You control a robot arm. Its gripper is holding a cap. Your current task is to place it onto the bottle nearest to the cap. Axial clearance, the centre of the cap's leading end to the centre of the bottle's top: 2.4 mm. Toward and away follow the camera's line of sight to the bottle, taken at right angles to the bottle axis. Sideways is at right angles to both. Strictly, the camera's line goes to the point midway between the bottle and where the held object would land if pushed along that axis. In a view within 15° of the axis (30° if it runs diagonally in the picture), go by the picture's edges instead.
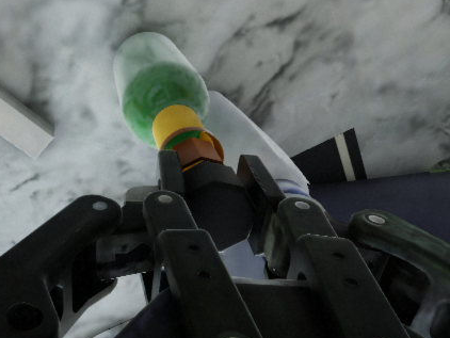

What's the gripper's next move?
Swing the cap's rear end 7.4 degrees further from the camera, pivoting on its leading end. Move the cap 3.3 mm nearer to the camera. Then push it straight on.

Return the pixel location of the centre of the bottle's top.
(201, 182)

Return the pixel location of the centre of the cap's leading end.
(206, 192)

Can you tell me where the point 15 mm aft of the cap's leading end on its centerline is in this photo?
(213, 210)

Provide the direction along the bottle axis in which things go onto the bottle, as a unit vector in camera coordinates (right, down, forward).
[-0.08, -0.47, 0.88]

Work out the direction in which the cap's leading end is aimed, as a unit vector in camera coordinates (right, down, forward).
[-0.01, -0.37, 0.93]

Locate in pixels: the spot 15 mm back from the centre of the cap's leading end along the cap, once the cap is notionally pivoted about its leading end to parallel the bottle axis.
(216, 214)

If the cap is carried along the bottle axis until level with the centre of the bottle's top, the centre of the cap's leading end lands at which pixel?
(204, 189)

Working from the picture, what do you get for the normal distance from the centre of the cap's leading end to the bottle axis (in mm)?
3.3 mm
